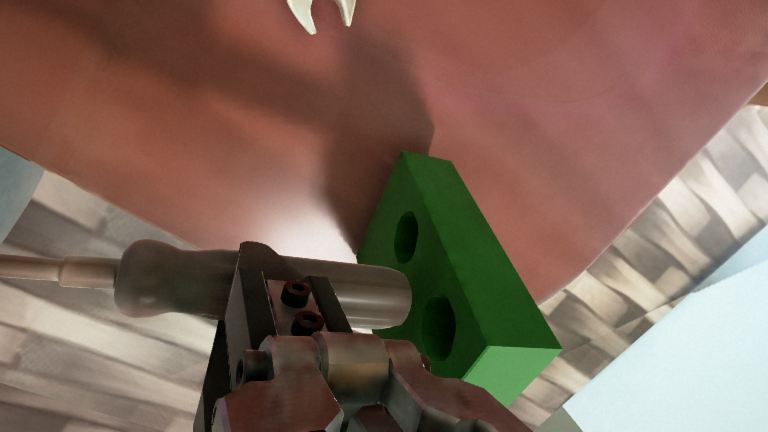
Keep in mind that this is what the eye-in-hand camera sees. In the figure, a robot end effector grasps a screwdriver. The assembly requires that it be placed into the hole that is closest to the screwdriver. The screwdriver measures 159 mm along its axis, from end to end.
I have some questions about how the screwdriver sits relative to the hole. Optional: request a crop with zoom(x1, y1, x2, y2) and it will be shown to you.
zoom(150, 42, 540, 432)
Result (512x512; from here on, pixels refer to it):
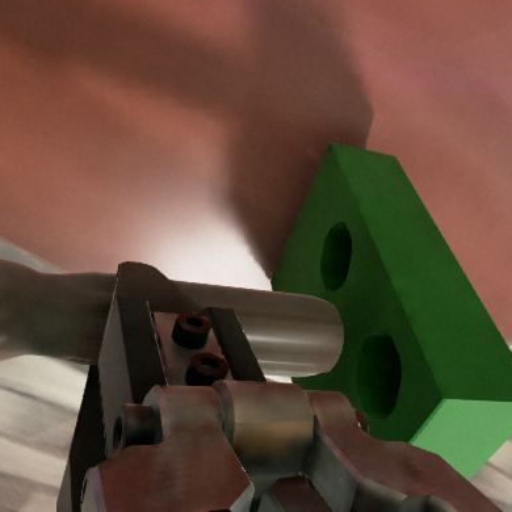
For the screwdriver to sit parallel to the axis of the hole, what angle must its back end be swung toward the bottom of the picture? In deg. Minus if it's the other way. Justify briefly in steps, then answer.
Leading end at [332, 338]
50 mm back along its center line: [138, 321]
If it were straight, that would be at [134, 321]
The difference has a component of 0.8 px toward the bottom of the picture
At about 4.54 px/mm, that's 0.8 / 4.54 = 0.2 mm
Its back end leans asin(0.2 / 50) = 0° that way
Answer: 0
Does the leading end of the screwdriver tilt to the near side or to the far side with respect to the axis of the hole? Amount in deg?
far side, 6°
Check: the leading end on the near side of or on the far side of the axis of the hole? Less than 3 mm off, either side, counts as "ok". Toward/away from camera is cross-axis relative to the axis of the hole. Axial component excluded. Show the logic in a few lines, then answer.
Leading end at [332, 338], hole at [377, 374]
Gap along the axis ≈ 7.9 mm
Pushed straight in, it lands at [359, 340]
Its miss has a component of 19.9 px to the far side
Scale that way ≈ 1.91 px/mm
Offset = 19.9 / 1.91 = 10.4 mm
Answer: far side
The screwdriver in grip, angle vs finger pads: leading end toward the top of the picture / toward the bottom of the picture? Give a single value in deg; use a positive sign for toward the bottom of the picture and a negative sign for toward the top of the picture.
-1
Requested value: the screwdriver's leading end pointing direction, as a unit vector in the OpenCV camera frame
[0.87, 0.16, 0.46]
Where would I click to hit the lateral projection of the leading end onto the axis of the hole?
[348, 372]
